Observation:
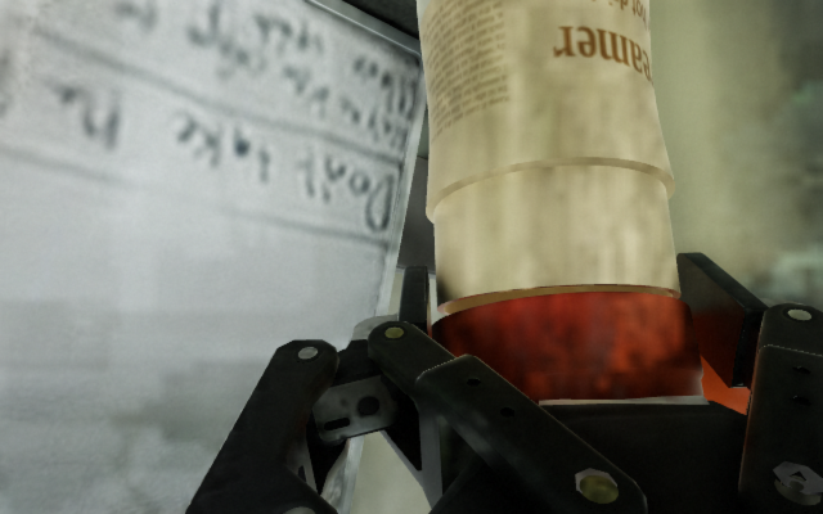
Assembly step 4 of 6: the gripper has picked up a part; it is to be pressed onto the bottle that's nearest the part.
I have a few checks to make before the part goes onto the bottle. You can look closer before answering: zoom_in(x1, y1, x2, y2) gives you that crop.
zoom_in(373, 64, 823, 514)
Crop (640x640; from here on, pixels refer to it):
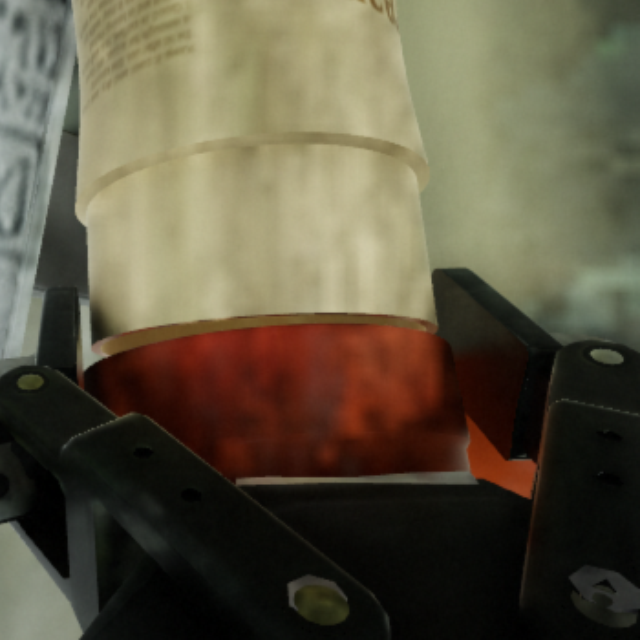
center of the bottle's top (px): x=253, y=344
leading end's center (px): x=255, y=369
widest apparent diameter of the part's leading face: 371 px
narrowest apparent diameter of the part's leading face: 72 px
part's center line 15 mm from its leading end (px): x=264, y=442
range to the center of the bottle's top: 16.2 cm
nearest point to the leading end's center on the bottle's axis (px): x=255, y=367
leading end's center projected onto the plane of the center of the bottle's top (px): x=253, y=347
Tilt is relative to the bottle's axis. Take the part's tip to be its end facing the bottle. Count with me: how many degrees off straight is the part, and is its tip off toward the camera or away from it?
5 degrees, away from the camera.
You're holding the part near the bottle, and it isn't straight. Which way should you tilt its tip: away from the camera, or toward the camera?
toward
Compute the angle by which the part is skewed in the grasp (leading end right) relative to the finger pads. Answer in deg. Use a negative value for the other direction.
0
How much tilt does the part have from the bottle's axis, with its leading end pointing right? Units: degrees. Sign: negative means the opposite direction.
-2
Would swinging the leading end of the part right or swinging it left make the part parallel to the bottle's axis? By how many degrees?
2° right
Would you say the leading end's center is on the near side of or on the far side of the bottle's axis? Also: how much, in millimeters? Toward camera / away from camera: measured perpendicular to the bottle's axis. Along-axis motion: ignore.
Can't tell exactly from this view: probably between 2.0 mm to the far side and 14.0 mm to the far side. I'd look again from closer, or from another side.
